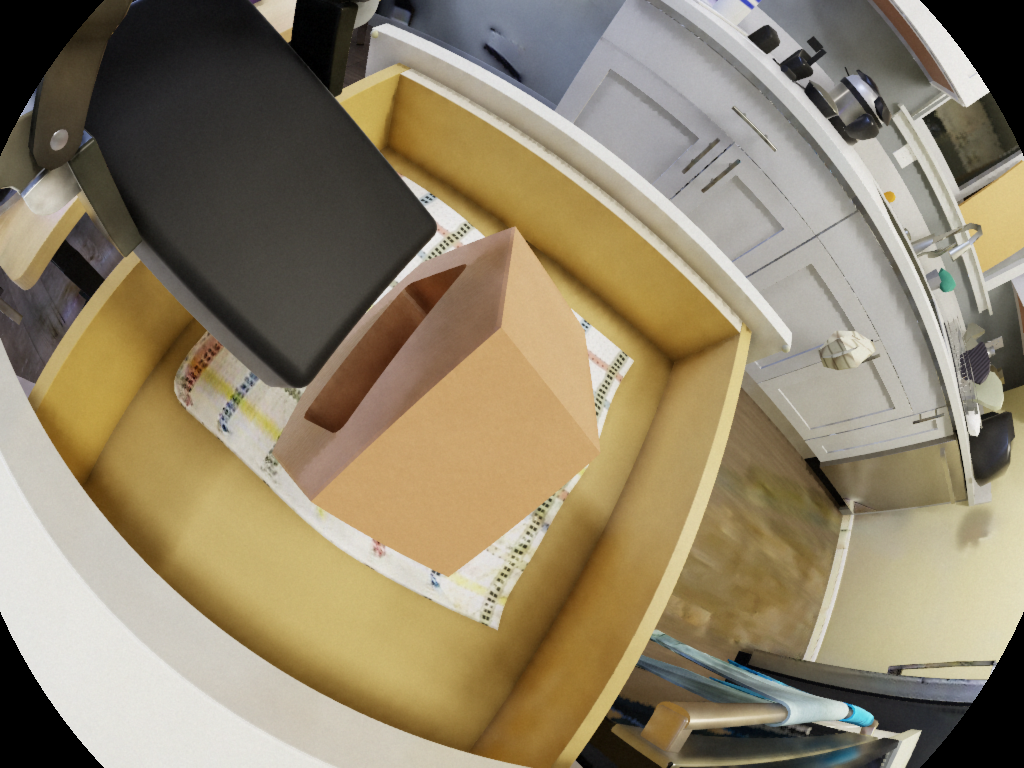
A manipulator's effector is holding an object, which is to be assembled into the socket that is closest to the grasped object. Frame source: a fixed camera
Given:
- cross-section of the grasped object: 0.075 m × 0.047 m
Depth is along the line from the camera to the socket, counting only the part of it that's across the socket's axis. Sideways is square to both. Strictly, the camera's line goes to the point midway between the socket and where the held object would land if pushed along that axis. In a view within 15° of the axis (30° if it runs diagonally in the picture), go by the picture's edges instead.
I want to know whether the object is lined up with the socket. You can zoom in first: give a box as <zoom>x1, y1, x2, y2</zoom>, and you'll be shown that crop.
<zoom>0, 60, 540, 600</zoom>
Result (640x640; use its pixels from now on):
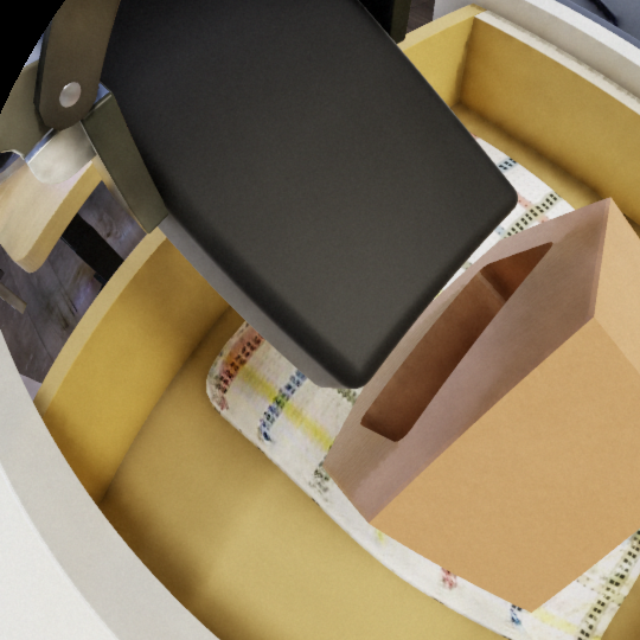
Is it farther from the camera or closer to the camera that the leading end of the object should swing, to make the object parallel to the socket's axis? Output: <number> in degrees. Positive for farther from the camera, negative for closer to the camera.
-1
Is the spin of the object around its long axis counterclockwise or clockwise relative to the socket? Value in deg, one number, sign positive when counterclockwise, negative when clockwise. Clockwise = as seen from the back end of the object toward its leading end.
3
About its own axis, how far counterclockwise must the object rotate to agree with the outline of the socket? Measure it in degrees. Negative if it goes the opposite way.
-3
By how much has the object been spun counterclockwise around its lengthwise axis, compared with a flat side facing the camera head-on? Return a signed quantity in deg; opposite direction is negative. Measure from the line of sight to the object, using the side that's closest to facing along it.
23
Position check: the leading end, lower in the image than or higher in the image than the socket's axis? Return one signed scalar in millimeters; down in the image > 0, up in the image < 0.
-2
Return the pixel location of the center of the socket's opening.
[448, 334]
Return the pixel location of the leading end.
[418, 295]
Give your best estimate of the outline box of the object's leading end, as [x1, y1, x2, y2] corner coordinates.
[327, 201, 525, 393]
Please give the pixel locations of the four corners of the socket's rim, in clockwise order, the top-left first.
[483, 265], [558, 239], [400, 444], [357, 423]
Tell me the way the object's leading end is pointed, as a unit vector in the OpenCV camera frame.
[0.54, 0.62, 0.57]
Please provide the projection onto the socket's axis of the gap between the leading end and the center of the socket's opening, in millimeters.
16 mm
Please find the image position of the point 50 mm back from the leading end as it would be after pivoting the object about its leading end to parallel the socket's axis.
[305, 175]
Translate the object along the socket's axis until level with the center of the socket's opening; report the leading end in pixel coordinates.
[453, 331]
